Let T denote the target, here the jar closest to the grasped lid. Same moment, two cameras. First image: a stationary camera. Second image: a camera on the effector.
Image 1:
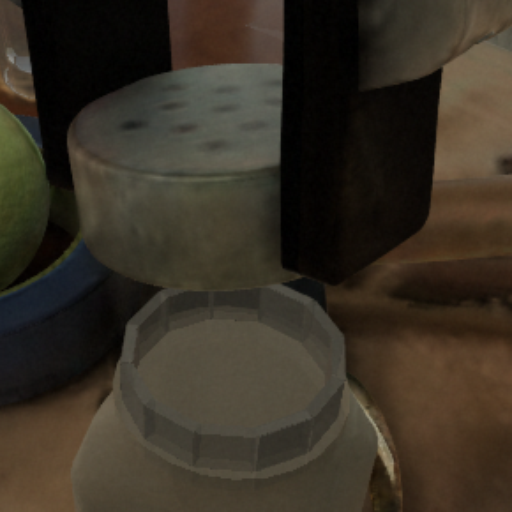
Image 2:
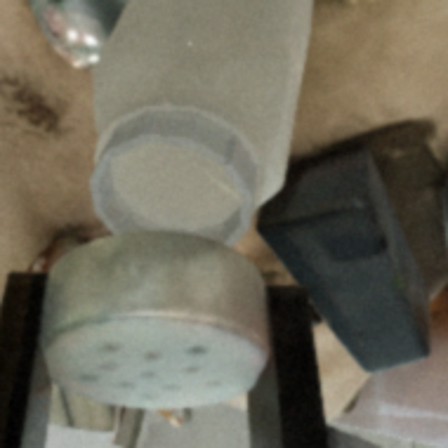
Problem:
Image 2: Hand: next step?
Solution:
Swing the grasped lid's tail end 13° to the left and 4° nearer to the camera, pivoting on its leading end. Move the grasped lid 2.2 mm to the left and 0.7 mm further from the camera. Then push it straight on.
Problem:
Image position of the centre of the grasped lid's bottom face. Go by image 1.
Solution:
(227, 221)
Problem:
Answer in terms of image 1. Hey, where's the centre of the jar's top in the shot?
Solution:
(233, 349)
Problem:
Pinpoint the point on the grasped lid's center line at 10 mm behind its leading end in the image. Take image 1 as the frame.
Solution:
(223, 153)
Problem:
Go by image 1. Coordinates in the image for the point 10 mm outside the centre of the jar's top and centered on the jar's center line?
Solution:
(236, 303)
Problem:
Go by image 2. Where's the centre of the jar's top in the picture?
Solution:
(168, 205)
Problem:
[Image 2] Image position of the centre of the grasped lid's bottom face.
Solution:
(152, 294)
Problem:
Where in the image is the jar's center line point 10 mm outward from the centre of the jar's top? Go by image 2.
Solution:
(157, 238)
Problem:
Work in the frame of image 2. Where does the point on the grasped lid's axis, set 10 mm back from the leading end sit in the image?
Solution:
(151, 341)
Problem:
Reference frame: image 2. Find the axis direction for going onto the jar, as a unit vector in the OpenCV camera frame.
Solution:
[0.27, -0.78, 0.56]
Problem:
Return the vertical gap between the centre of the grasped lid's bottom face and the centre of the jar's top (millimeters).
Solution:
24.7
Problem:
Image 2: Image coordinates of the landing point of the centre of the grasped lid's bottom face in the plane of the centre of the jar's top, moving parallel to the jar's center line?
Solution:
(179, 206)
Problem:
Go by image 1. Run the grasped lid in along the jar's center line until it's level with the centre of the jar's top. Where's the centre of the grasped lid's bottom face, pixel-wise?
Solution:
(220, 343)
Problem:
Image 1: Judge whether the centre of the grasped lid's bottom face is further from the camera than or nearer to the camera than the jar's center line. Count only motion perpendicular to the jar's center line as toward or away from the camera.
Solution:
Further
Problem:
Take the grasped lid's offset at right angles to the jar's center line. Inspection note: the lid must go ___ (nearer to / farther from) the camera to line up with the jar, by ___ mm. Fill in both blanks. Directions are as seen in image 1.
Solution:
Nearer to, 1.1 mm
